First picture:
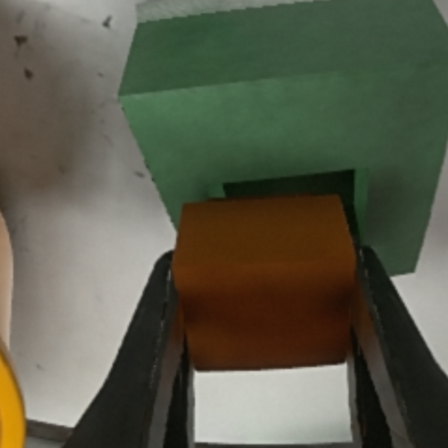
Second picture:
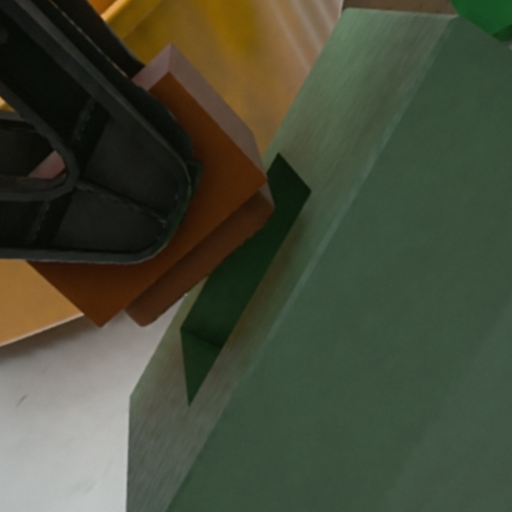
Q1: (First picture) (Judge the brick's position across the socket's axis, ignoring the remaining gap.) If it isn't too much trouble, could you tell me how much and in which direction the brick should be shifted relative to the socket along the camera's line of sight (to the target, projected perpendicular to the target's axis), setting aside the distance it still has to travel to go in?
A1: 0.9 mm toward the camera

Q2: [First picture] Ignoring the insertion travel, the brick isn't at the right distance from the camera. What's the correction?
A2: Bring it closer to the camera.

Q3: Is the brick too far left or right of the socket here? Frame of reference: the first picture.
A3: left

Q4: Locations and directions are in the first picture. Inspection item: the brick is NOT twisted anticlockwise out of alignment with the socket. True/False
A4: True

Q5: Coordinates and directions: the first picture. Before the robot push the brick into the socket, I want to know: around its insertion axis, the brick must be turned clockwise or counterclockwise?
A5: Counterclockwise

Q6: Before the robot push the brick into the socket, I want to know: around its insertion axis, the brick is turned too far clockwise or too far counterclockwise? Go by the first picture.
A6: Too far clockwise

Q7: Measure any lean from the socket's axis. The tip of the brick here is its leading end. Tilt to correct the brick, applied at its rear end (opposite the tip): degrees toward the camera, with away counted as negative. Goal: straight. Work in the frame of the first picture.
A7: -19°
